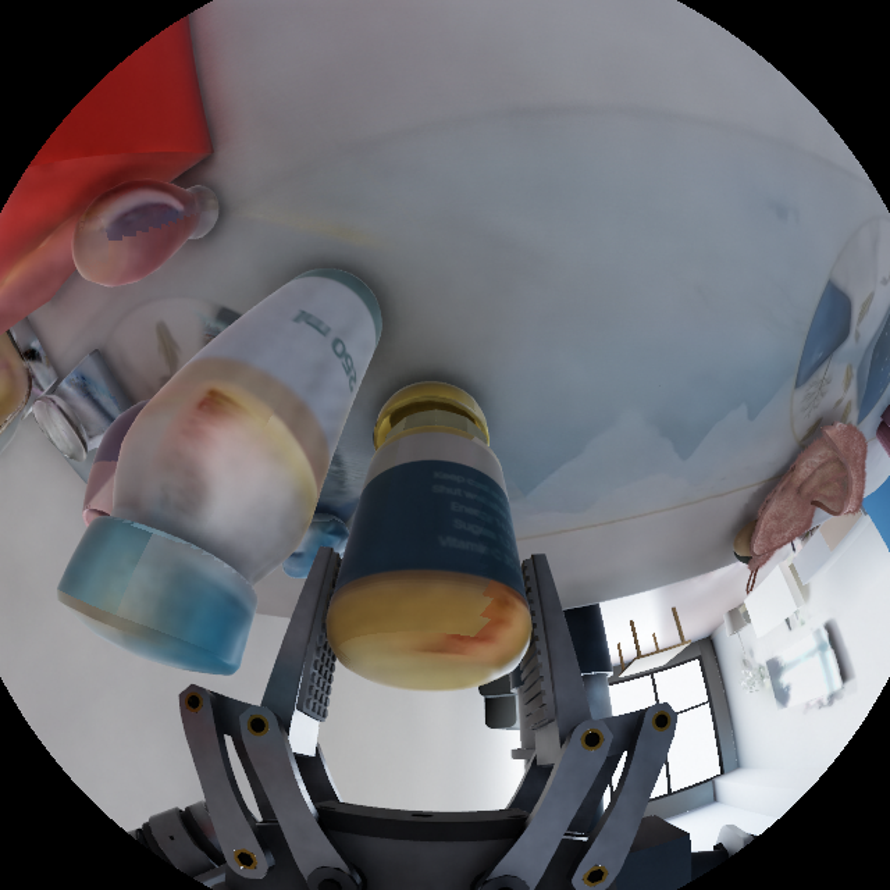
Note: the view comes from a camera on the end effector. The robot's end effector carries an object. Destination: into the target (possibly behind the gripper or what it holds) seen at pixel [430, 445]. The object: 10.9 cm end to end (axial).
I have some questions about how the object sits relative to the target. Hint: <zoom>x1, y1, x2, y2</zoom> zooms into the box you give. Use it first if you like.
<zoom>170, 300, 650, 780</zoom>
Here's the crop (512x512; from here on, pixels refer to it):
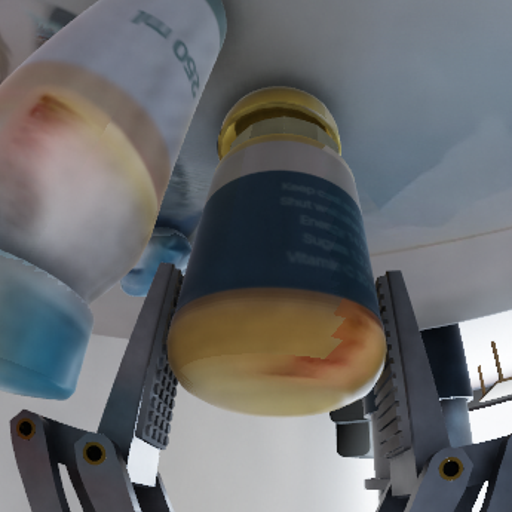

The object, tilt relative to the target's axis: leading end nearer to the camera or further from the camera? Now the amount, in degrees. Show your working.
If it were straight, the object would be seen about 43° from end-on
It's seen about 36° from end-on
Its tail end leans 43 - 36 = 7° nearer to the camera, so its leading end points further from the camera
=> further, 7°
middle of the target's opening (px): [278, 155]
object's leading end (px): [284, 166]
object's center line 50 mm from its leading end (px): [280, 245]
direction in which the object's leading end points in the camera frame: [0.01, -0.56, 0.83]
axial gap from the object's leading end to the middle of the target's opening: 7.9 mm
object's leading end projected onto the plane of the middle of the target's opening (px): [284, 155]
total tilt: 7°
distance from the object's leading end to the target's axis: 3.2 mm
